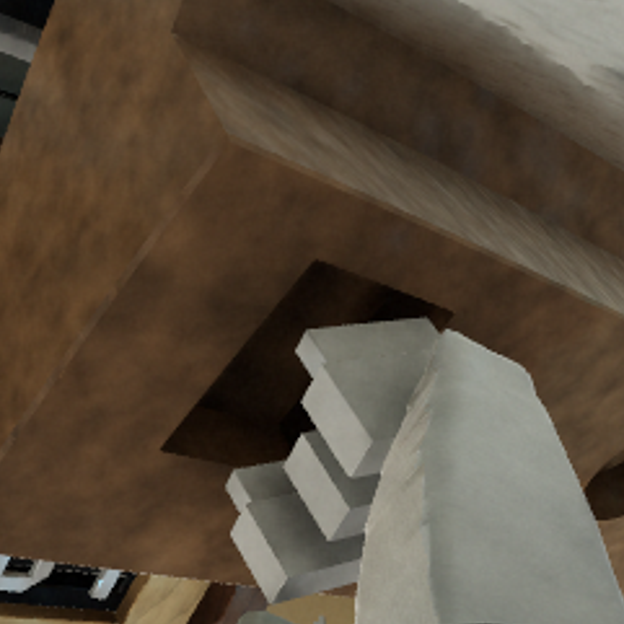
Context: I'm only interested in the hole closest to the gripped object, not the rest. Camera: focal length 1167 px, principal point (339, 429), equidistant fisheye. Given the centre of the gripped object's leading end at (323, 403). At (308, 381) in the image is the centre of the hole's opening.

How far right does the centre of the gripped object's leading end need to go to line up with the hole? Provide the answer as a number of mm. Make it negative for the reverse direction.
-0.4
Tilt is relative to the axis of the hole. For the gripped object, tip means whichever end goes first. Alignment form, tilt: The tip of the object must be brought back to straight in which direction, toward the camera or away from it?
The tip must be brought back 7.0° away from the camera.
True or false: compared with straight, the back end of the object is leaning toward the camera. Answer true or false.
false
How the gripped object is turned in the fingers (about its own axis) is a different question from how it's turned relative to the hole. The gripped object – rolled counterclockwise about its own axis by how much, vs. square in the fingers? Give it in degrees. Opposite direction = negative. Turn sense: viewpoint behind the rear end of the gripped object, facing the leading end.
9.0
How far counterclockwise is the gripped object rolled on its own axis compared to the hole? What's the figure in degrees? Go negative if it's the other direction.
17.0
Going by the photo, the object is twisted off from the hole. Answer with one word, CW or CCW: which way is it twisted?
CCW
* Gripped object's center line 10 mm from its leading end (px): (364, 466)
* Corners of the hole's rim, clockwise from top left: (315, 258), (456, 312), (302, 480), (158, 450)
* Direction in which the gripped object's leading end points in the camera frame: [-0.48, -0.74, 0.46]
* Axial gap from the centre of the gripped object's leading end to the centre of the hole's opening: 3.6 mm
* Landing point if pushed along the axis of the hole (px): (312, 381)
